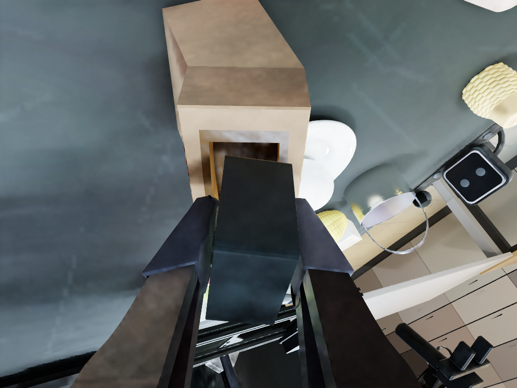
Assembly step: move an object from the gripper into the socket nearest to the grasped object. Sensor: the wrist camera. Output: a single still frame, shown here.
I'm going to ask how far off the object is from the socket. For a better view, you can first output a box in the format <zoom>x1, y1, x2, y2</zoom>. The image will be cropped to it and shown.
<zoom>80, 60, 370, 350</zoom>
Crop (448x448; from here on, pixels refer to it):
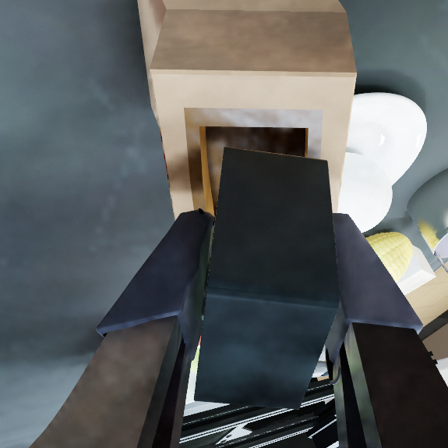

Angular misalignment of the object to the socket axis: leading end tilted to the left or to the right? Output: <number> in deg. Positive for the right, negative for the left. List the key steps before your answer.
Leading end at (263, 214)
30 mm back along its center line: (259, 327)
If it were straight, that would be at (260, 332)
The difference has a component of 1.2 px to the left
At about 5.38 px/mm, that's 1.2 / 5.38 = 0.2 mm
Its tail end leans asin(0.2 / 30) = 0° that way
Final answer: 0

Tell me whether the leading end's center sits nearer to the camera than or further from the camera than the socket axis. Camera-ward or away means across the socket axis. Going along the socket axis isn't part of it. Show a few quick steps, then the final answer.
Leading end at (263, 214), socket at (254, 193)
Gap along the axis ≈ 4.9 mm
Pushed straight in, it lands at (263, 198)
Its miss has a component of 4.8 px further from the camera
Scale that way ≈ 3.08 px/mm
Offset = 4.8 / 3.08 = 1.6 mm
Final answer: Further

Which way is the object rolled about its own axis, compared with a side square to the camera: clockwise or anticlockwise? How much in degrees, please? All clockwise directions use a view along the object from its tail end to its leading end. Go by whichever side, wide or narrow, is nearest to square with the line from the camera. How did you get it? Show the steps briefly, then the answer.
Across its leading end, its midline runs from (216, 208) to (309, 219)
Square to the camera, that would run from (216, 212) to (310, 215)
So it's rolled about 7° clockwise
Final answer: Clockwise, 7 deg

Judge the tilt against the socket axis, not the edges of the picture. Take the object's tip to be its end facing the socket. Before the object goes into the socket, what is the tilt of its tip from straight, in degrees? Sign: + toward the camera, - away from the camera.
-3°

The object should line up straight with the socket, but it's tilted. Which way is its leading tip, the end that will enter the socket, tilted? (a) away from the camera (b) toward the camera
a

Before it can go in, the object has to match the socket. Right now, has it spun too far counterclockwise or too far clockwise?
clockwise

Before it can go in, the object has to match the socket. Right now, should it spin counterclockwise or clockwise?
counterclockwise

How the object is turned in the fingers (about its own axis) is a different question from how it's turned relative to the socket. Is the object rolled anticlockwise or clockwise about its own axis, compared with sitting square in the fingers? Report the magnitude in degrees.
Clockwise, 7 deg
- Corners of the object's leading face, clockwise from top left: (224, 142), (327, 156), (294, 271), (210, 262)
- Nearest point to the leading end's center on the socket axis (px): (254, 209)
